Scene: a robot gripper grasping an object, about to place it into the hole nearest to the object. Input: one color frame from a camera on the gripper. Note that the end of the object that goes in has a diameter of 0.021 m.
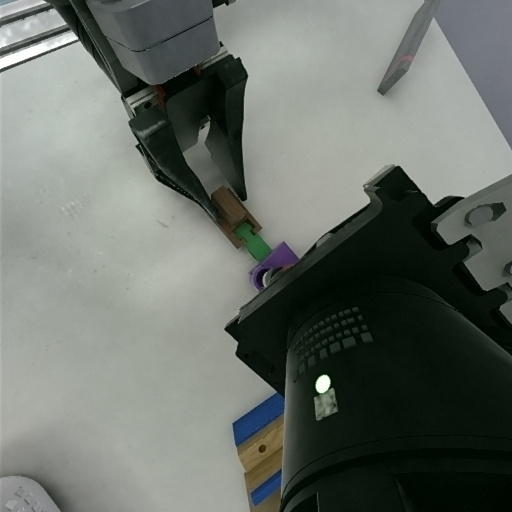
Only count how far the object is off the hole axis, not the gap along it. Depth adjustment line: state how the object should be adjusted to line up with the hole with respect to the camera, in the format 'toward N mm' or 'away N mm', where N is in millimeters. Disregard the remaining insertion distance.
away 2 mm
